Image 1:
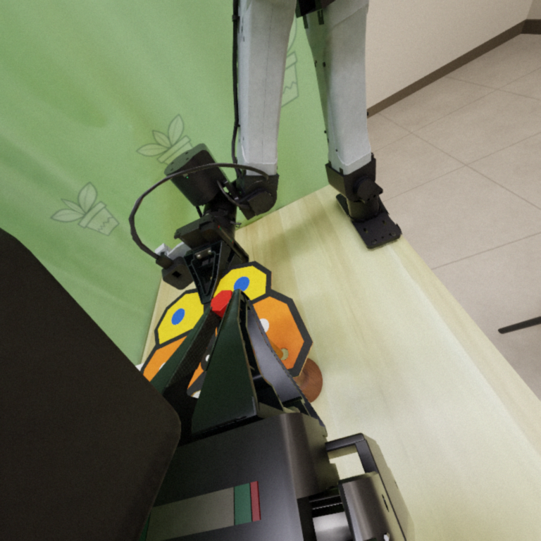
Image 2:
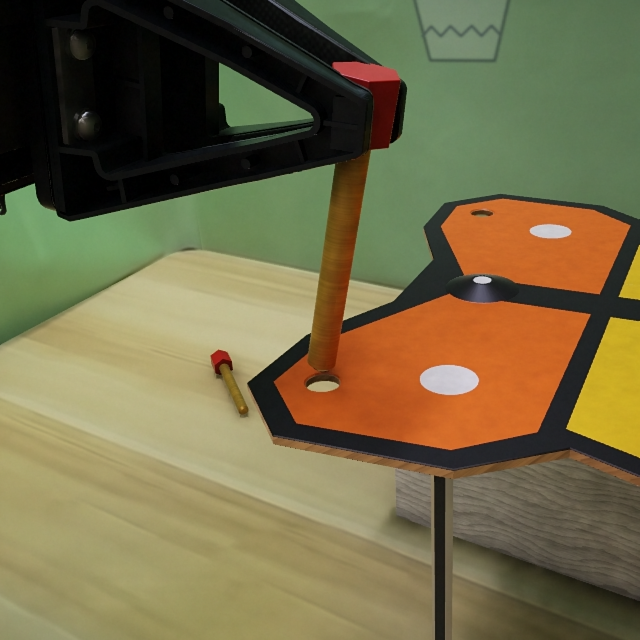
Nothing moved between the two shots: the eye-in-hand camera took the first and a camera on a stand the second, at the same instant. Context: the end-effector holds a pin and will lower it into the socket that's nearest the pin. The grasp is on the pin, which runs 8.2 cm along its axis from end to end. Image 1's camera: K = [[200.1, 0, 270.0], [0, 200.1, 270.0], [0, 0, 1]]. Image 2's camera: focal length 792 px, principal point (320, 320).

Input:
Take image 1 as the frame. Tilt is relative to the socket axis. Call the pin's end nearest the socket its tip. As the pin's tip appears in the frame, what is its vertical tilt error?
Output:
Tip tilted down
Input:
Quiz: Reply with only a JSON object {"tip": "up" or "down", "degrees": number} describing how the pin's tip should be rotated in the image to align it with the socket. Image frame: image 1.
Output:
{"tip": "up", "degrees": 9}
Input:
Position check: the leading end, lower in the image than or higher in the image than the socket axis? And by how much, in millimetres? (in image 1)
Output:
2 mm lower
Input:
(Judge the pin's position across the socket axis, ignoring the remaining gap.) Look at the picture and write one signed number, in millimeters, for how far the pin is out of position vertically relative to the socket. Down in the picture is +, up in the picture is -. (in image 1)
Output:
+2 mm
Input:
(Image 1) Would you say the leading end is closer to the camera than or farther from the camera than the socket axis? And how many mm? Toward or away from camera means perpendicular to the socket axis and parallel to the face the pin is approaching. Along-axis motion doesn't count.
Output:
0 mm
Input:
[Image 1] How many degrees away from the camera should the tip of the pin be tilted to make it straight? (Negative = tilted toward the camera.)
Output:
8°
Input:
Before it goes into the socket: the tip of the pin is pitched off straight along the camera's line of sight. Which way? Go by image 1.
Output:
Toward the lens
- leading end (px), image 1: (279, 355)
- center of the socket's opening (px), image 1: (283, 354)
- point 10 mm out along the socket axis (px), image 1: (278, 351)
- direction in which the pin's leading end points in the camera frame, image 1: [0.46, 0.66, 0.59]
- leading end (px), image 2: (320, 366)
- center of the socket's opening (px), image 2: (322, 381)
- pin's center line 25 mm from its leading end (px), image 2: (332, 288)
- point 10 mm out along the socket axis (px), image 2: (320, 350)
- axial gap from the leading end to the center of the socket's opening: 4 mm
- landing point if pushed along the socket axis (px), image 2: (321, 377)
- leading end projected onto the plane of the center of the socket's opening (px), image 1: (281, 356)
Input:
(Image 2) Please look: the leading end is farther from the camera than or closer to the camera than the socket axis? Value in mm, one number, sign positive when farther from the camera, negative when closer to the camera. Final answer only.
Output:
+2
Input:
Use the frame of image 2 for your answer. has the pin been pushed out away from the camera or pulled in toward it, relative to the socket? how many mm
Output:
pushed out away from the camera, 2 mm
